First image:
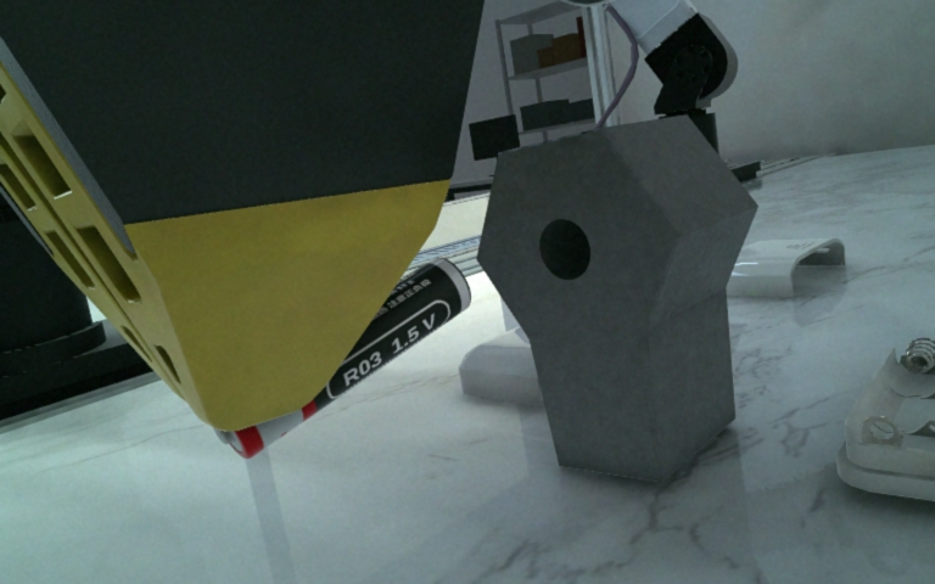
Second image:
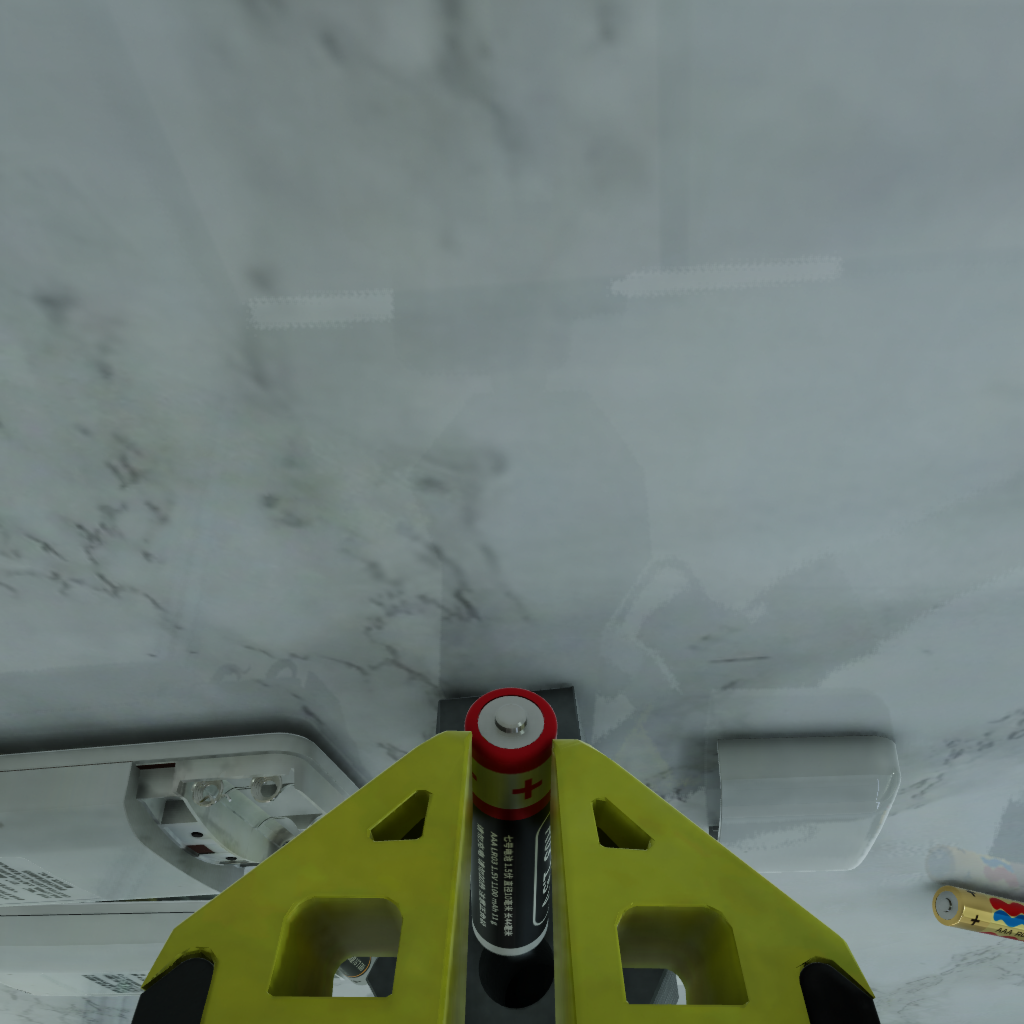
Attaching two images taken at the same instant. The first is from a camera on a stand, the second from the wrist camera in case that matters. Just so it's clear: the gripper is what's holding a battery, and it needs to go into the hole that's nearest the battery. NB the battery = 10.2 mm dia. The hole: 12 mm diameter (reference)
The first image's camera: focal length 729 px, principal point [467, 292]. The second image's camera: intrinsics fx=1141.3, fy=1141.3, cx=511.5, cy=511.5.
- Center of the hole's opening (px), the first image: [564, 249]
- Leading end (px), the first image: [452, 282]
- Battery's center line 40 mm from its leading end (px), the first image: [248, 416]
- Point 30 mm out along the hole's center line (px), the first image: [457, 286]
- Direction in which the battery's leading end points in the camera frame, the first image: [0.71, -0.48, 0.52]
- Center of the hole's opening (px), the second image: [516, 966]
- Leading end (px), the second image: [510, 923]
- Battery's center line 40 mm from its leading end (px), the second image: [510, 741]
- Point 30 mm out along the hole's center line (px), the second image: [484, 918]
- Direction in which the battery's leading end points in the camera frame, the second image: [0.00, 0.75, 0.66]
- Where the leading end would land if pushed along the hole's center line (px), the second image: [536, 967]
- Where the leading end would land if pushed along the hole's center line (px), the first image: [551, 249]

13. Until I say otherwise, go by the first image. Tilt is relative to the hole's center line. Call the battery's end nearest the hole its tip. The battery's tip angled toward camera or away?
toward

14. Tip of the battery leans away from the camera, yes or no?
No

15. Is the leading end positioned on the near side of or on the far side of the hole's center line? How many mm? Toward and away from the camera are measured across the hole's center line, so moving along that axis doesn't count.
Far side, 3 mm

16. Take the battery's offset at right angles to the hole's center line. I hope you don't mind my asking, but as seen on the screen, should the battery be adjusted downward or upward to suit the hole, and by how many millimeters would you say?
Downward, 1 mm

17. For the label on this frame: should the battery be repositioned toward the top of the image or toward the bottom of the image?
Bottom

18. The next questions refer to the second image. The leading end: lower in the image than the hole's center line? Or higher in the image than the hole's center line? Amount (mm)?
0 mm
